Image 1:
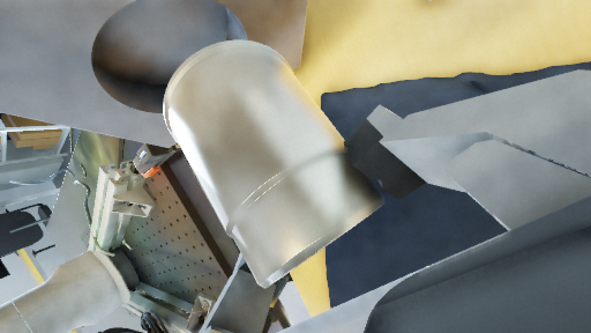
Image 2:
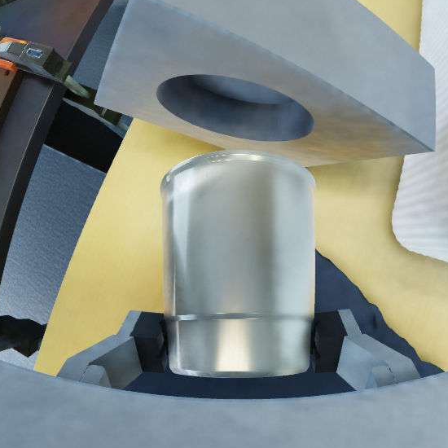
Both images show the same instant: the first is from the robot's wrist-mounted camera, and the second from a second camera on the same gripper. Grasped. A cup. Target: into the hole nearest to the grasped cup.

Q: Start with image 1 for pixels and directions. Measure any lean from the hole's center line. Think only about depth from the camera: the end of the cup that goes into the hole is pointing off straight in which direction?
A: Away from the camera
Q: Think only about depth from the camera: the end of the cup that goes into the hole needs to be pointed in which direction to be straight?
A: Toward the camera
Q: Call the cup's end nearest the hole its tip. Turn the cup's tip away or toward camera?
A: toward
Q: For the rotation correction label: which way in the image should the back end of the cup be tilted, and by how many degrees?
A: Right, 1.8°
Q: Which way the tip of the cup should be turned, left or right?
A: It should be turned to the left.
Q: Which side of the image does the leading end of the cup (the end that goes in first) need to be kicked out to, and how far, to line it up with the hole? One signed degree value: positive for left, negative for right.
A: 1.8°
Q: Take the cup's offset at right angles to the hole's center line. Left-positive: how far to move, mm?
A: 10 mm
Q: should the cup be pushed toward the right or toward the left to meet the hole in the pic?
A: toward the left
